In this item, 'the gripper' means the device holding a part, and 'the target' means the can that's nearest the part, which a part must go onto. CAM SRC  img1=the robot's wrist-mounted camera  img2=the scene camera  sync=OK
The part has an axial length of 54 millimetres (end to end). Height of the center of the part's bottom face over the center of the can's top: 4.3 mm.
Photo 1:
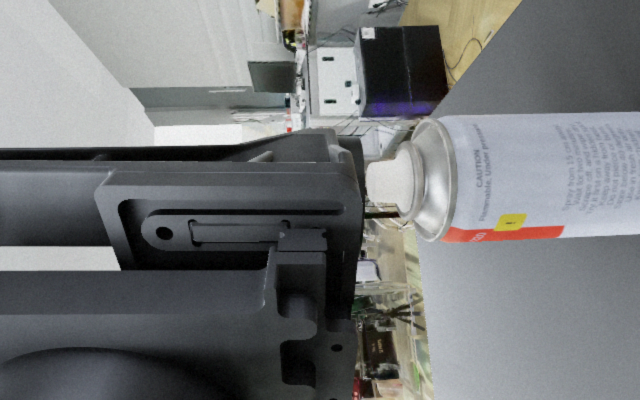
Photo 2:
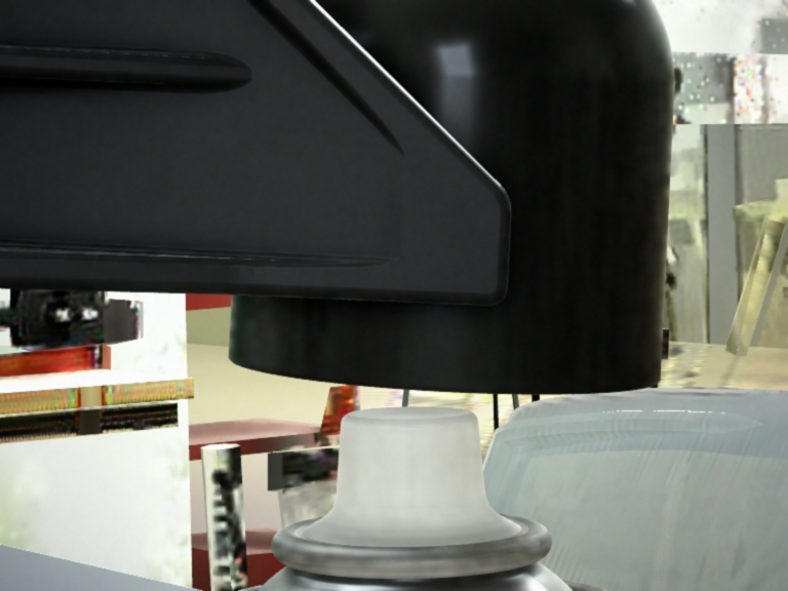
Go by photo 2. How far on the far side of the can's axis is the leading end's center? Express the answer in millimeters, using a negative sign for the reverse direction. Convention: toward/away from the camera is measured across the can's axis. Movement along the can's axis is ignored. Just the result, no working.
9
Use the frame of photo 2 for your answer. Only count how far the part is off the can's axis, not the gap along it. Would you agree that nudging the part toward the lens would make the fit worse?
No
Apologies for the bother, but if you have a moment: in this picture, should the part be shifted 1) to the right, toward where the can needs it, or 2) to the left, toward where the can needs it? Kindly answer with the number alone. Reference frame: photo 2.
2
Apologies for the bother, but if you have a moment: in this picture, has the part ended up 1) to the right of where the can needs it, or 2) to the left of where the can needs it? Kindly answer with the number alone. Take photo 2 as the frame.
1
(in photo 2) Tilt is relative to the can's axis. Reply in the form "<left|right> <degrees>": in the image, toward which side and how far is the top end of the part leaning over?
right 4
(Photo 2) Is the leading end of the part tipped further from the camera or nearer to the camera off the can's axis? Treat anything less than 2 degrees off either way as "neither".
neither
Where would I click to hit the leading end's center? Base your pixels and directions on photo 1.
(356, 198)
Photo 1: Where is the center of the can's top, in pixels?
(369, 182)
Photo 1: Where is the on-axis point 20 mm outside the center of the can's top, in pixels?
(321, 184)
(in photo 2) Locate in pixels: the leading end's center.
(443, 368)
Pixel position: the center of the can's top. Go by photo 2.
(408, 412)
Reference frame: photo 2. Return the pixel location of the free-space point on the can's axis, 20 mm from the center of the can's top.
(405, 241)
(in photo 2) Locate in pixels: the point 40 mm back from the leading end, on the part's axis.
(461, 36)
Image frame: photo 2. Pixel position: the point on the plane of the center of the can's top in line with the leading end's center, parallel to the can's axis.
(444, 404)
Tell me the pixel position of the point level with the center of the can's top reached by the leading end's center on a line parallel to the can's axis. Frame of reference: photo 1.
(366, 197)
